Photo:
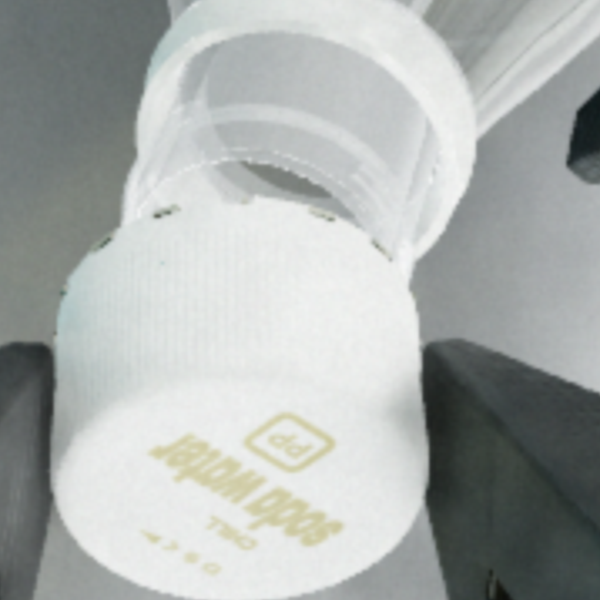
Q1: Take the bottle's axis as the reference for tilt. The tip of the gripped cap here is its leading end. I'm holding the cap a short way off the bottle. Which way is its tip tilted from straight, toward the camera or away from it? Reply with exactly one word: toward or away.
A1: toward

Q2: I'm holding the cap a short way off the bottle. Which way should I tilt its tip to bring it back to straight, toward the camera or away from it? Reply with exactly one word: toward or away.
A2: away

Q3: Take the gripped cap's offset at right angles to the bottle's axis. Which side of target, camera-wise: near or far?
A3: Far.

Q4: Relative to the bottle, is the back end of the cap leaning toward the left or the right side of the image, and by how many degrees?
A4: Toward the right side, 15 degrees

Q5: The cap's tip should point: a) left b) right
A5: b
